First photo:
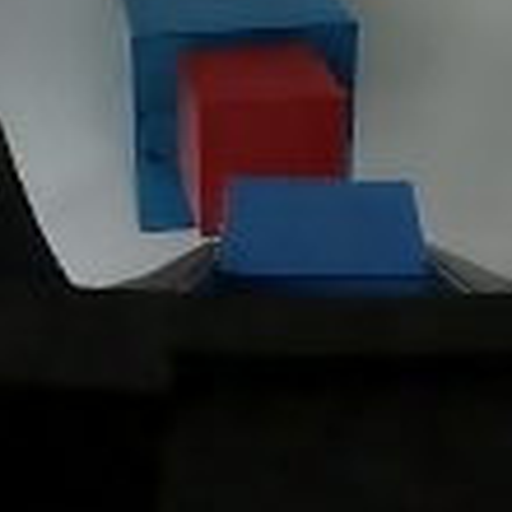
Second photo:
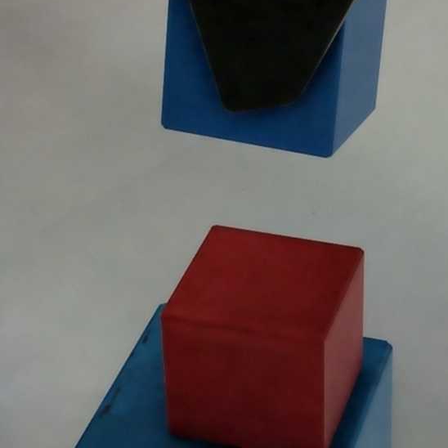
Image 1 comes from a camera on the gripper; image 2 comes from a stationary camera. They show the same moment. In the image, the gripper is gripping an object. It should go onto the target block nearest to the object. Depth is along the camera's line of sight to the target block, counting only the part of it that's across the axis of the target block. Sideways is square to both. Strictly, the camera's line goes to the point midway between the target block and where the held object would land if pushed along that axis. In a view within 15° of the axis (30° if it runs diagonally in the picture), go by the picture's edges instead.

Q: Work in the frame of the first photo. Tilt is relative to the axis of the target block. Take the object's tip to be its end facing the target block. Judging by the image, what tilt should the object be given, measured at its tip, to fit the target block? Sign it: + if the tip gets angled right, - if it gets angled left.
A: -13°
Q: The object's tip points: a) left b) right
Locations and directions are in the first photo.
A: b
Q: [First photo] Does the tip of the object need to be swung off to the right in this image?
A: No.
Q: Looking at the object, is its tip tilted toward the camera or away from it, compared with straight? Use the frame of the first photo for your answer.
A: away
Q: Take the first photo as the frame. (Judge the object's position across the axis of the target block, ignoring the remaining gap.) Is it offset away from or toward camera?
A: Toward
